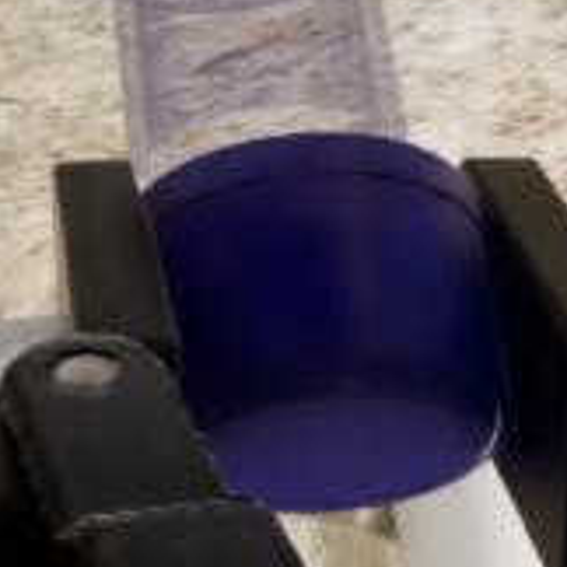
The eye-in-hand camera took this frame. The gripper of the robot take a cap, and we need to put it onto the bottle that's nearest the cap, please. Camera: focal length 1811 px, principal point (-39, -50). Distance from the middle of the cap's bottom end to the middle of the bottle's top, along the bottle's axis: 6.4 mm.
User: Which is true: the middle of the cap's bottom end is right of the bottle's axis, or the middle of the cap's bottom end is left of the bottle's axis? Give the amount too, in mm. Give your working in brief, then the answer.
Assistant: Leading end at (296, 221), bottle at (267, 149)
Gap along the axis ≈ 6.4 mm
Pushed straight on, it lands at (286, 153)
Its miss has a component of 18.2 px right
Scale that way ≈ 11.16 px/mm
Offset = 18.2 / 11.16 = 1.6 mm
Answer: 1.6 mm right
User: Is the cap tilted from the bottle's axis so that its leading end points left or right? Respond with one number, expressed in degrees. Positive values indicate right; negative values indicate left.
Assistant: 0
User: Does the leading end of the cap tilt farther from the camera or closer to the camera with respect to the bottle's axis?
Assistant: farther
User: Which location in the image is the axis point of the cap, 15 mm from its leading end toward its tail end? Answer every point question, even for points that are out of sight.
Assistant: (318, 378)
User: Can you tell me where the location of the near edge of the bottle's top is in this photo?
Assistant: (259, 101)
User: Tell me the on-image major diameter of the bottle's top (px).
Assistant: 282
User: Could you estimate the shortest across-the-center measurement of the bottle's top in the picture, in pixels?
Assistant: 89
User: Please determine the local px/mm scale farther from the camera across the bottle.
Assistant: 3.5
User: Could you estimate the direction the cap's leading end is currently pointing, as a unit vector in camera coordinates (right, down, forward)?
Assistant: [-0.01, -0.80, 0.60]
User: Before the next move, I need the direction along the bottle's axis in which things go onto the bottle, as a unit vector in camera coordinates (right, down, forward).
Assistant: [-0.06, -0.90, 0.43]
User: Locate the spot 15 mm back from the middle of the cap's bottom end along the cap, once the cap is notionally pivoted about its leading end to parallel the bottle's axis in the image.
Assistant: (321, 389)
